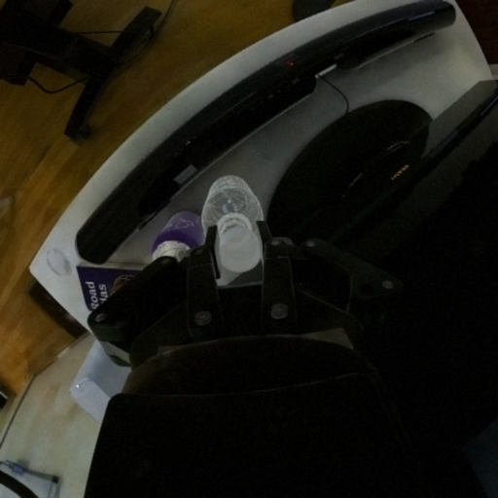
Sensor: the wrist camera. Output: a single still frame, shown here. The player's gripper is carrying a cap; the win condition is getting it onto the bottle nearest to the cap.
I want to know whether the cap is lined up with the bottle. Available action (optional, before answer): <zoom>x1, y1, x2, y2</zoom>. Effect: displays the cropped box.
<zoom>200, 170, 300, 270</zoom>
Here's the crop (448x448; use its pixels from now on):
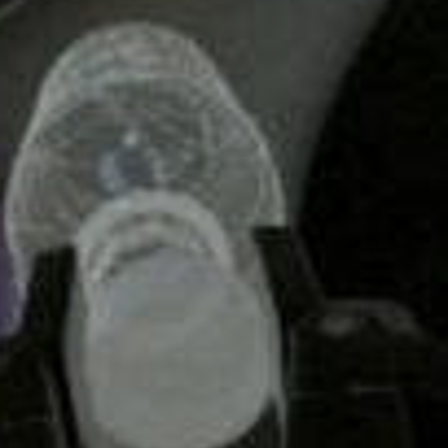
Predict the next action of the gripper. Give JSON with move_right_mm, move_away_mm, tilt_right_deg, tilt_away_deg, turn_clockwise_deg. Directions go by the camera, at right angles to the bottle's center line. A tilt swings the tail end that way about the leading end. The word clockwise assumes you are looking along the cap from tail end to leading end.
{"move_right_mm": -2.6, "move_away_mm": 3.4, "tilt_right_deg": 2, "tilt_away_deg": -4, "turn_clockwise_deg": 0}
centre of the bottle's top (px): x=154, y=293
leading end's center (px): x=176, y=337
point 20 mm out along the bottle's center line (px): x=159, y=334
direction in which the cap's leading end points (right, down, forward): [-0.06, -0.46, 0.89]
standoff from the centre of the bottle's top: 30.4 mm
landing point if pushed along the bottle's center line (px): x=166, y=274
